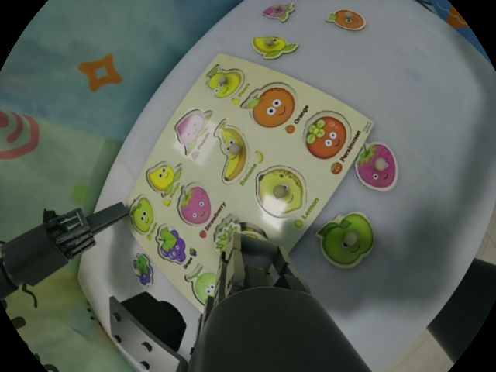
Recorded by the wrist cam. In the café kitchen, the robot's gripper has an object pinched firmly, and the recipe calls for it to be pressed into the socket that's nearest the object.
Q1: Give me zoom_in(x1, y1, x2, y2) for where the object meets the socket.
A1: zoom_in(200, 180, 330, 310)
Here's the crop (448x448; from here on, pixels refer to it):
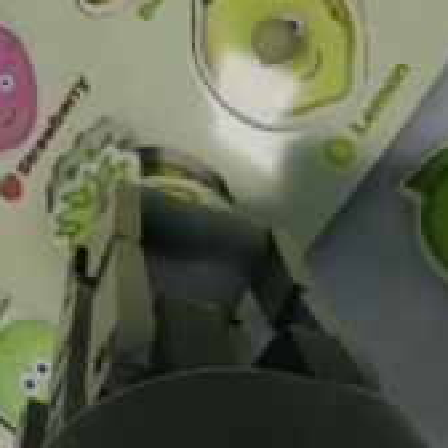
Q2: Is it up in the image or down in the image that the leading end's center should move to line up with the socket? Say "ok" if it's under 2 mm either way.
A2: up
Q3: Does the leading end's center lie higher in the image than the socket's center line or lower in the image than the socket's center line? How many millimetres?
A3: lower, 7.1 mm
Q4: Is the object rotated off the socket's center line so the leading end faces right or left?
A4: left
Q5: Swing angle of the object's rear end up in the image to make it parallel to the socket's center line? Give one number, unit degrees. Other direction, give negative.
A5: +1
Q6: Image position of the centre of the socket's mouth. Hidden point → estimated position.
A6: x=139, y=215
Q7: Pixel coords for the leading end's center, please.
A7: x=150, y=243
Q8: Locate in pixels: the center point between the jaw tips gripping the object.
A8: x=117, y=241
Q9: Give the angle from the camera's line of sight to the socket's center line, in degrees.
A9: 24°
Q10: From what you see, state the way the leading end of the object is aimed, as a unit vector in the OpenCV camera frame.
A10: [0.27, 0.06, 0.96]
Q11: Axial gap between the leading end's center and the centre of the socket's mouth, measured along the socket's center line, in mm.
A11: 5.4 mm
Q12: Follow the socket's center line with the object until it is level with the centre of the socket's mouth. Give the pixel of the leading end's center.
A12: x=156, y=239
